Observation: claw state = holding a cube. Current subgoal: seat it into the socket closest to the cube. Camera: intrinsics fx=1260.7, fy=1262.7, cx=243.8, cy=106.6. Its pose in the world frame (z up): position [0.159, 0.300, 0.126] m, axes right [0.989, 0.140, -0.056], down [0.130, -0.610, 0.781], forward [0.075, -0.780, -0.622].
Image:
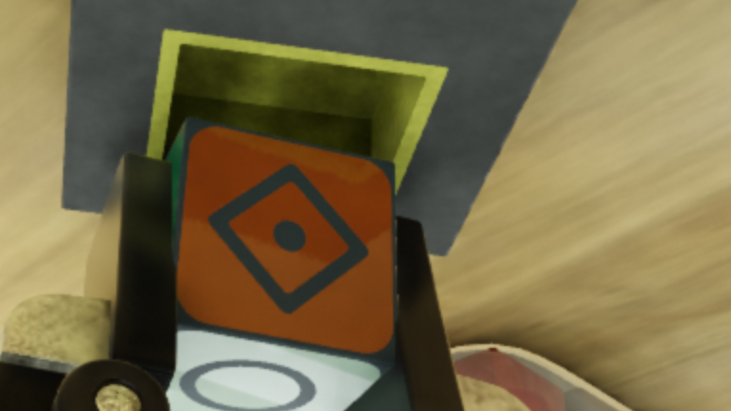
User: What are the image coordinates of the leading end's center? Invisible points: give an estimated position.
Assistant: (258, 191)
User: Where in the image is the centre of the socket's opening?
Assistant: (283, 134)
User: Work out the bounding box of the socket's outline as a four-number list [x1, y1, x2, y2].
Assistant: [158, 43, 427, 212]
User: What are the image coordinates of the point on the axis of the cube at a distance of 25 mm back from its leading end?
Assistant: (249, 357)
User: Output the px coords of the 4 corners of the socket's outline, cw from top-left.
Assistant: (179, 43), (427, 76), (372, 212), (158, 185)
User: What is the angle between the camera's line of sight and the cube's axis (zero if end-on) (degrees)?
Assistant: 59°
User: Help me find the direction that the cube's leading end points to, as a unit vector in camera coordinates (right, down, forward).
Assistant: [0.05, -0.82, 0.57]
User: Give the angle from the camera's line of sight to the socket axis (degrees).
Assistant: 53°
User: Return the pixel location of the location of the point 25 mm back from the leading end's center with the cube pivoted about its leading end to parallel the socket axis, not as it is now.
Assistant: (249, 352)
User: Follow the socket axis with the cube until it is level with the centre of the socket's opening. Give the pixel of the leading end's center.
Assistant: (260, 169)
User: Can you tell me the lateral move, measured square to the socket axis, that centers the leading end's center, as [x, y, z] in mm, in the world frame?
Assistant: [2.0, 8.8, 0.0]
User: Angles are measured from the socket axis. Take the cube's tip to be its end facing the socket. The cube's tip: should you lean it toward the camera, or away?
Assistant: away
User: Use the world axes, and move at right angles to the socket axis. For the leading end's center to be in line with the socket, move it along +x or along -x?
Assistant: +x
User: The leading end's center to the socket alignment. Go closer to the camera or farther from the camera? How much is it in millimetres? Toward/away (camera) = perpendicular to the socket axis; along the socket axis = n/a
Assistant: closer, 8 mm
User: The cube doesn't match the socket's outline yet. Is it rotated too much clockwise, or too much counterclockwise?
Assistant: It's rotated too much clockwise.
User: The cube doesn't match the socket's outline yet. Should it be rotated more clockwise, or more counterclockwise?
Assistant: It should be rotated more counterclockwise.
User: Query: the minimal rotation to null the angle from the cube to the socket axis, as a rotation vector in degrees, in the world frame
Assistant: [-3, -1, 0]
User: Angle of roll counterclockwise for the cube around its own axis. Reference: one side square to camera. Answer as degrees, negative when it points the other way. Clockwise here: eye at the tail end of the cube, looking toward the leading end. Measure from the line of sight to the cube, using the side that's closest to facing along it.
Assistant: -17
